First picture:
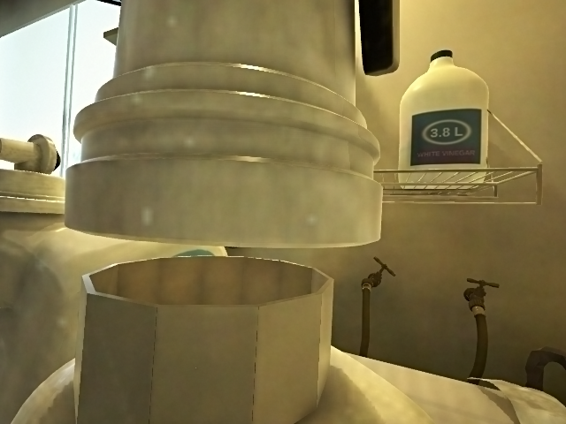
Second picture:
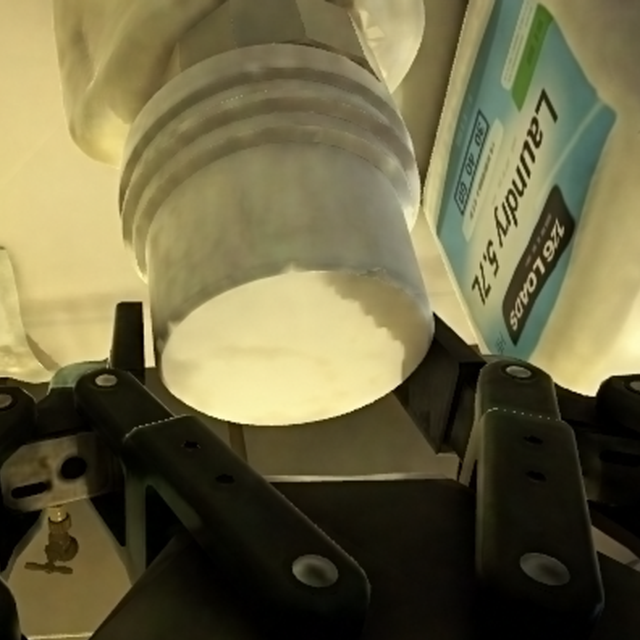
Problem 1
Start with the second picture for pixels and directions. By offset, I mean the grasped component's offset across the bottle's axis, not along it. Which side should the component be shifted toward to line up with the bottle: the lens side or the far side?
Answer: the far side

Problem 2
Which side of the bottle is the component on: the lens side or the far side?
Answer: the lens side

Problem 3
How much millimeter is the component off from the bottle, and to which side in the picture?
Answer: 5.4 mm to the left
